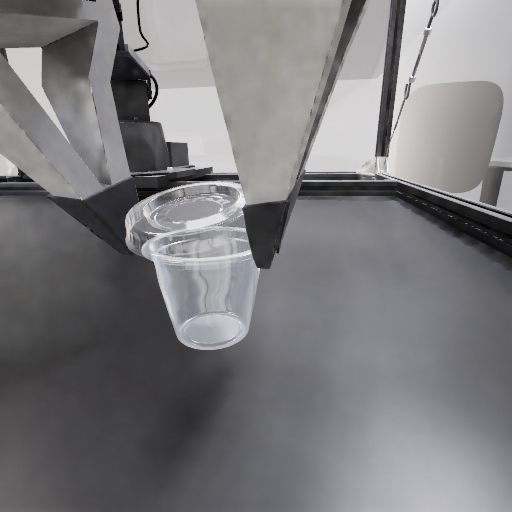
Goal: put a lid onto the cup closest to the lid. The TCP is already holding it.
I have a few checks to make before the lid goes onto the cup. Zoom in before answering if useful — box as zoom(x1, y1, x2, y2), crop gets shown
zoom(30, 80, 300, 350)
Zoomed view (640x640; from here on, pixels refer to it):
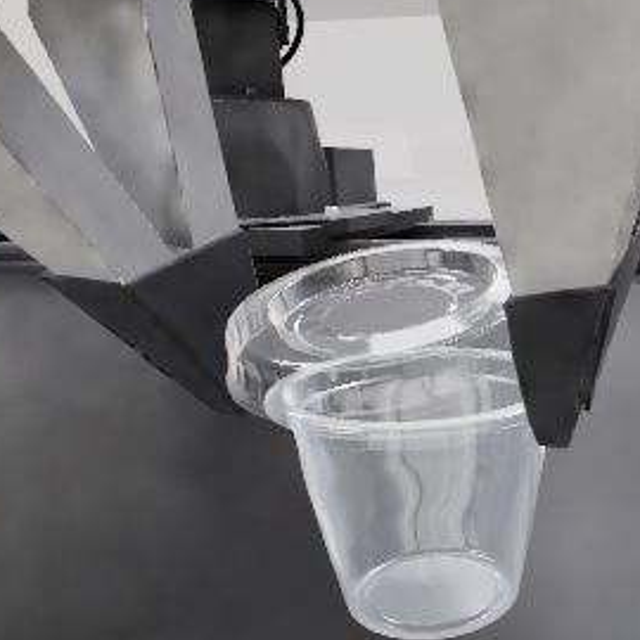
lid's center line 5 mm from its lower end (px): [388, 307]
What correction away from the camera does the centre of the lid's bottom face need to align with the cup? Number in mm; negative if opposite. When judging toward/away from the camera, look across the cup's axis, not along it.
-1
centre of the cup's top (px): [420, 379]
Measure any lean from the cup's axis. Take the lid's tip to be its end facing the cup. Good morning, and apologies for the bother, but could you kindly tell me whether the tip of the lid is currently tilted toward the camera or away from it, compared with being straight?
Away
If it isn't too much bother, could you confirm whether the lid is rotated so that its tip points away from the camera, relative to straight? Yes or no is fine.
Yes
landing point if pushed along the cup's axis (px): [398, 378]
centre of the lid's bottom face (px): [395, 339]
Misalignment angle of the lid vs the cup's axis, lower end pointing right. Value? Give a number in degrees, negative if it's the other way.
7
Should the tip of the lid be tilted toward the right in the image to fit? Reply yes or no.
no
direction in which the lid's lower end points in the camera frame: [0.11, 0.85, 0.52]
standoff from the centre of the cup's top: 6 mm
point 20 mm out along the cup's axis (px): [411, 239]
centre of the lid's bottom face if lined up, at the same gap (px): [417, 340]
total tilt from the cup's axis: 14°
